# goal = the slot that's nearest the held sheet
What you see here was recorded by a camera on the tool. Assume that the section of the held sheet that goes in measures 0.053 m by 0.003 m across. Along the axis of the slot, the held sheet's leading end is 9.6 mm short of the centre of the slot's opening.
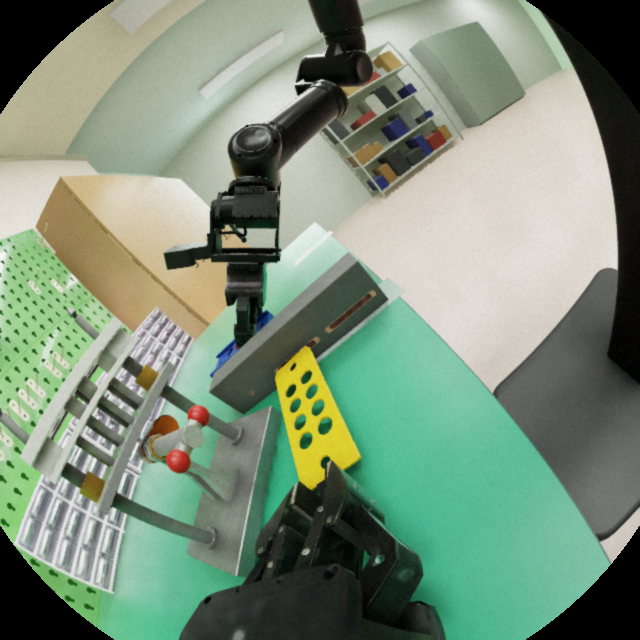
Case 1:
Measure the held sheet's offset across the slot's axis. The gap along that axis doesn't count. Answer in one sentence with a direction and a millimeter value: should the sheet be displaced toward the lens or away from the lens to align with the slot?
It should be displaced 2.6 mm away from the lens.

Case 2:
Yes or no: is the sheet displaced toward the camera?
Yes

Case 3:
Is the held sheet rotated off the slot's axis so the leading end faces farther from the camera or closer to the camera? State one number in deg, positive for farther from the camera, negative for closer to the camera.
+1

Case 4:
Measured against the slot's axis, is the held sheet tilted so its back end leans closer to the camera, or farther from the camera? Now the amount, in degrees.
closer, 1 deg

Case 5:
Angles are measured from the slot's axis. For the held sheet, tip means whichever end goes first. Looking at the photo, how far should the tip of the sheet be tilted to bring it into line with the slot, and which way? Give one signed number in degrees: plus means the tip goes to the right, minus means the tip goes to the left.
7°

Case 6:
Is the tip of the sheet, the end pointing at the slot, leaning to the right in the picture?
No

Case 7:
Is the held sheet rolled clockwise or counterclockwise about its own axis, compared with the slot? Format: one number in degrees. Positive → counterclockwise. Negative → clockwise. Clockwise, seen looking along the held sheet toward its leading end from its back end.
0
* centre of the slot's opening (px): (296, 356)
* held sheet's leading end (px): (291, 359)
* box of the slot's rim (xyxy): [277, 339, 316, 371]
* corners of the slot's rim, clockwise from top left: (277, 368), (313, 339), (316, 342), (281, 371)
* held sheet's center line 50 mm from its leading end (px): (300, 389)
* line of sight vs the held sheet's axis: 36 deg
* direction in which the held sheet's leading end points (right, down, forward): [-0.27, -0.43, 0.86]
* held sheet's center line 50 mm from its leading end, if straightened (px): (293, 391)
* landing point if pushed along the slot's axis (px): (290, 354)
